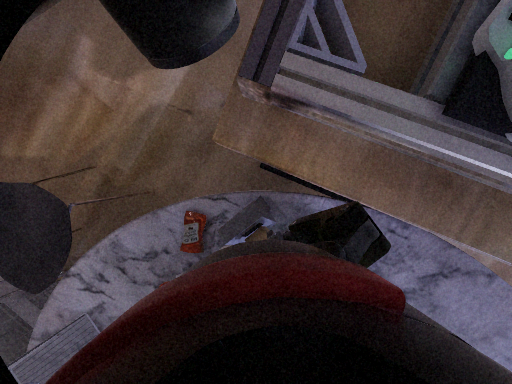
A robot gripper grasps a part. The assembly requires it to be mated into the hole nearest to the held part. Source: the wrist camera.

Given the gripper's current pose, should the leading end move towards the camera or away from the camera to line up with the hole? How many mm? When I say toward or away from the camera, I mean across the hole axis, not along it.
Hard to tell from this view: probably between 5.0 mm towards and 12.0 mm away. A closer look or another angle would help.
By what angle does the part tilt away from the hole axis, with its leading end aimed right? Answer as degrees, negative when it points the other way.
-1
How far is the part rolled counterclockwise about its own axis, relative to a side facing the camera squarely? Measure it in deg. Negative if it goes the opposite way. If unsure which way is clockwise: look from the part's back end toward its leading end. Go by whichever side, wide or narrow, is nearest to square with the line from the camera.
21
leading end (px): (255, 232)
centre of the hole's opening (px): (252, 230)
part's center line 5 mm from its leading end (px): (258, 236)
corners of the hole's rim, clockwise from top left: (240, 236), (259, 222), (263, 224), (246, 236)
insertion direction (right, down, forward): [-0.50, -0.75, 0.43]
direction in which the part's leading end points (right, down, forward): [-0.51, -0.72, 0.46]
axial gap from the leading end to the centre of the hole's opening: 4.7 mm
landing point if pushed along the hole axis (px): (253, 229)
